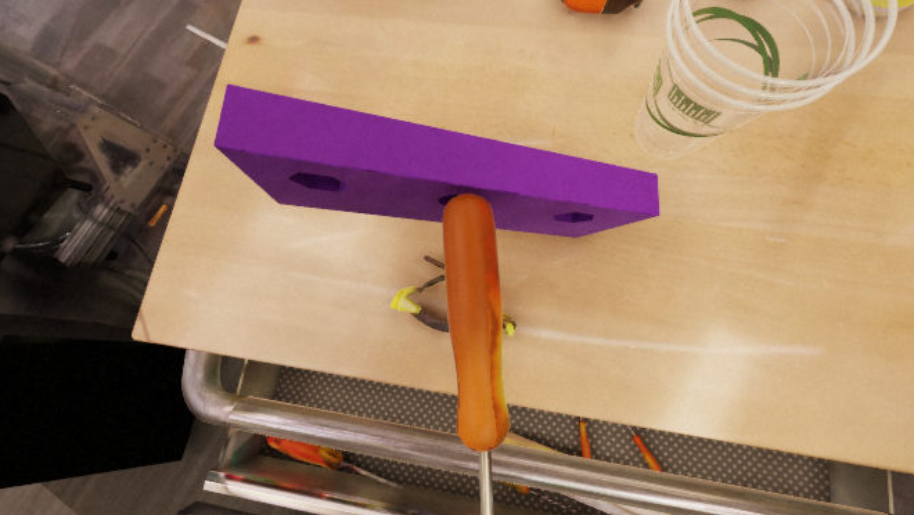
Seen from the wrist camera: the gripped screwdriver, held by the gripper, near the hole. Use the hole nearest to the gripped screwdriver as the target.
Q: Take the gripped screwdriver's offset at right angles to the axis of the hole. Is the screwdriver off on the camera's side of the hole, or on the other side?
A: the camera's side
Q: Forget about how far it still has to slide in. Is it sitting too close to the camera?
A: Yes
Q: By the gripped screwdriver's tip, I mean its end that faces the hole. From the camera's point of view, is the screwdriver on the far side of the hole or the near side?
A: The near side
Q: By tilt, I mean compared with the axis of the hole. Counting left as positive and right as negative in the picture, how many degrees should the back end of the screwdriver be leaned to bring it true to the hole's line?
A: 6.3°
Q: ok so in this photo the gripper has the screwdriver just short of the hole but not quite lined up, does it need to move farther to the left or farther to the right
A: farther to the left
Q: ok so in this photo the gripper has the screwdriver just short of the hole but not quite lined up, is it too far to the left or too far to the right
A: too far to the right
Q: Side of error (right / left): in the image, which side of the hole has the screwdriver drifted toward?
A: Right
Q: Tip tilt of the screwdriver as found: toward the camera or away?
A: As found, the tip is tilted 2.2° away from the camera.
